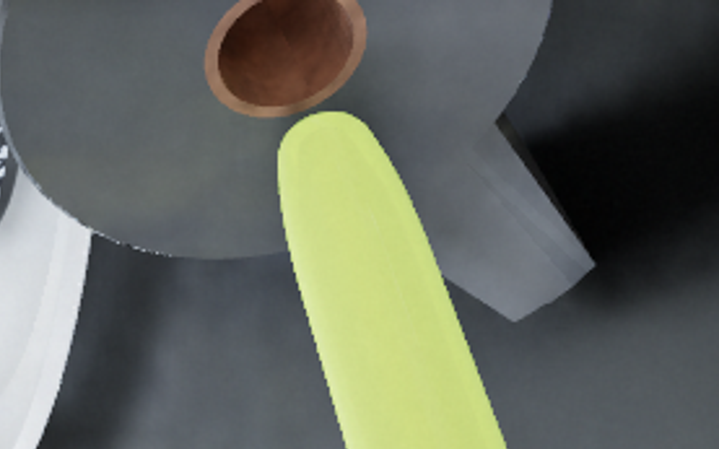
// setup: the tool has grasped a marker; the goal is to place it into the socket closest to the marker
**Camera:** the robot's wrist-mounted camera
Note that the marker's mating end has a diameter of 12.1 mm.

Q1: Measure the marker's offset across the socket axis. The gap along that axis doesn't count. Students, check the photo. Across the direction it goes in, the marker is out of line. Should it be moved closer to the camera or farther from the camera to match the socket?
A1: Closer
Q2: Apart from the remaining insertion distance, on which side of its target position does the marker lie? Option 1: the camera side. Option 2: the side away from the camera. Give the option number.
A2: 2
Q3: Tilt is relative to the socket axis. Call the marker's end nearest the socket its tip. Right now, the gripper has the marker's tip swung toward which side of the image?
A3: Right
